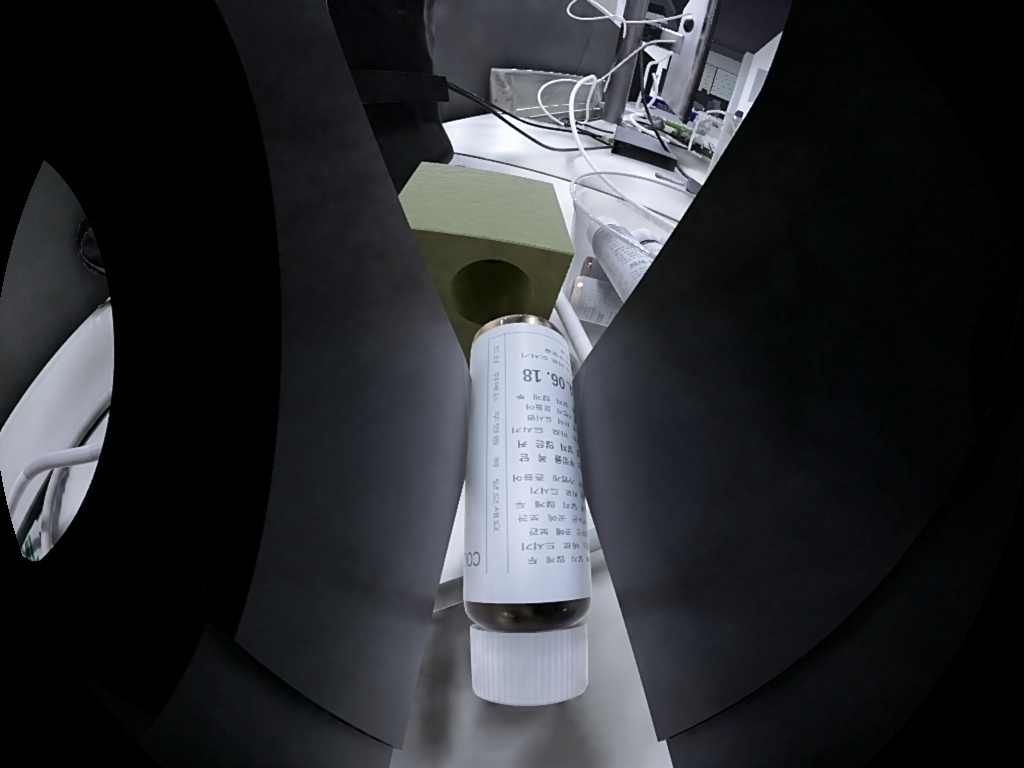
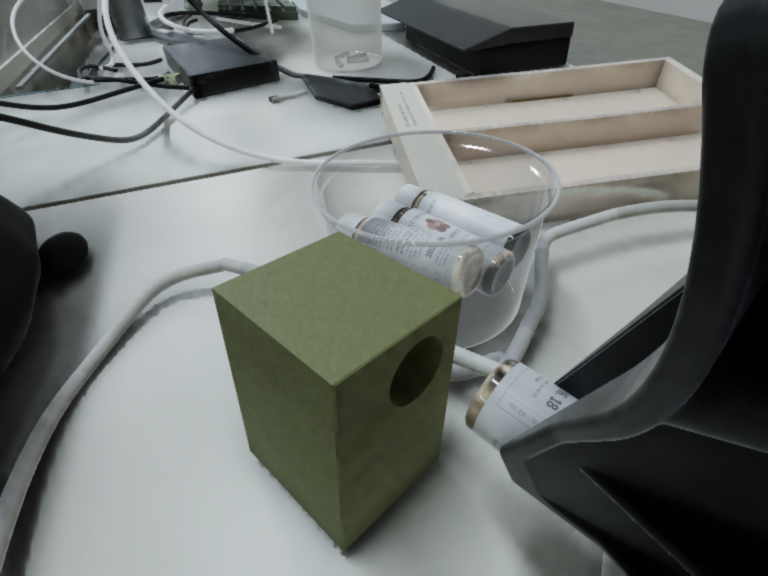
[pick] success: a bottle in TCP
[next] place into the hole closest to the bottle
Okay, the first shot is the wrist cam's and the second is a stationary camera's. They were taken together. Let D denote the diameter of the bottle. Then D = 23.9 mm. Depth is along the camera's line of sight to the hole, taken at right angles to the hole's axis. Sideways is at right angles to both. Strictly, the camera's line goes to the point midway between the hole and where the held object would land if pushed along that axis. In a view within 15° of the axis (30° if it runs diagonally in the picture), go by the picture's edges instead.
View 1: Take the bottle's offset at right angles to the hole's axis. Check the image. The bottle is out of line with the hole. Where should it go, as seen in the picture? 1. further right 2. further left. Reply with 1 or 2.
2

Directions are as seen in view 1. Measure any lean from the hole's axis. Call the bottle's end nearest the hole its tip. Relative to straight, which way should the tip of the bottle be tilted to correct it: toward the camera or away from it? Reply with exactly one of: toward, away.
away

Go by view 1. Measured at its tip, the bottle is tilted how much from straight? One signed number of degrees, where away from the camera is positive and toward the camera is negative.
-6.6°

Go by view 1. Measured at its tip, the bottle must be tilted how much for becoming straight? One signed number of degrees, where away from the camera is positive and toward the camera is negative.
+6.6°
